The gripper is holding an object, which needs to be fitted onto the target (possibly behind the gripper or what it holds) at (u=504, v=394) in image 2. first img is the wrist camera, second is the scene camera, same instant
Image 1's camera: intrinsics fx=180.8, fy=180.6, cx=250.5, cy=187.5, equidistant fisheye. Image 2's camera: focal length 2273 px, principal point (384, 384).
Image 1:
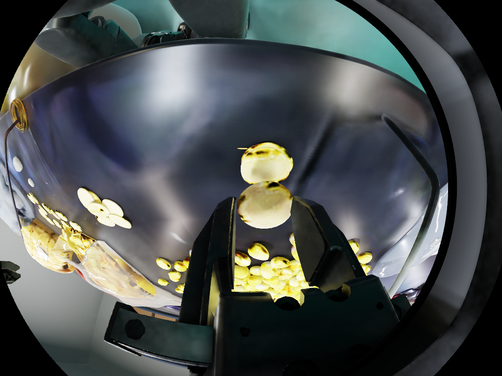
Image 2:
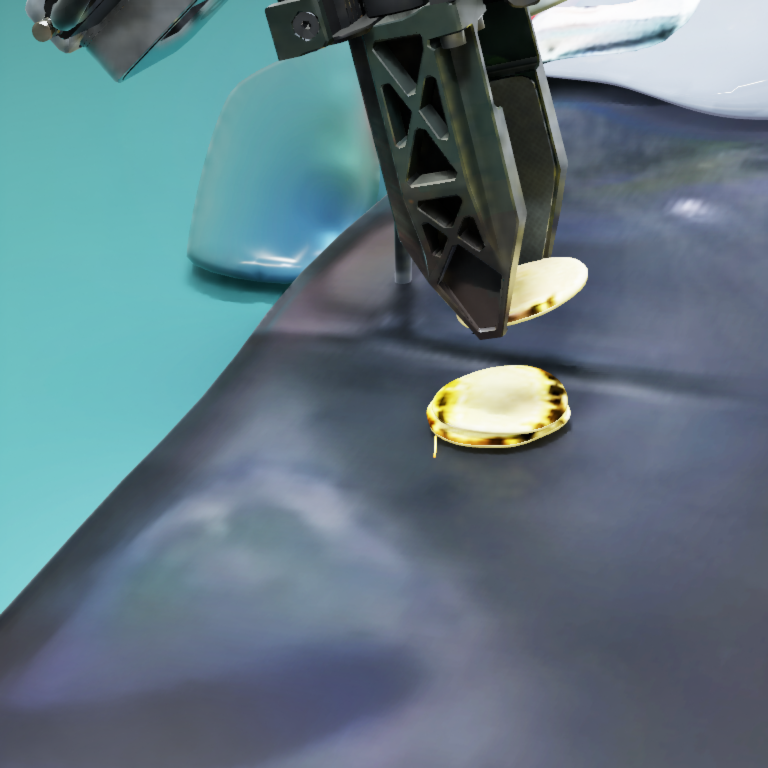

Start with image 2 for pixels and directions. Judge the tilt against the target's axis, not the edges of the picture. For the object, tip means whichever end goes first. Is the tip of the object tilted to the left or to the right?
The tip is tilted to the right.
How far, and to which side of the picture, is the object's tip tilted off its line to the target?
17° to the right
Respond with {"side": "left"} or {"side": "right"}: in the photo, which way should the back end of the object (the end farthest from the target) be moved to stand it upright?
{"side": "right"}
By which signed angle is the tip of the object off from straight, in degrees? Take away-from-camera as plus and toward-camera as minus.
-3°
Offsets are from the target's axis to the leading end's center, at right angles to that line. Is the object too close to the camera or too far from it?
Too close
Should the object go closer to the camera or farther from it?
Farther
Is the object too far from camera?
No
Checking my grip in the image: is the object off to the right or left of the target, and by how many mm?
Right, 6.0 mm
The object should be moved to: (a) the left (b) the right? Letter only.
a
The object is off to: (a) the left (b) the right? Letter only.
b
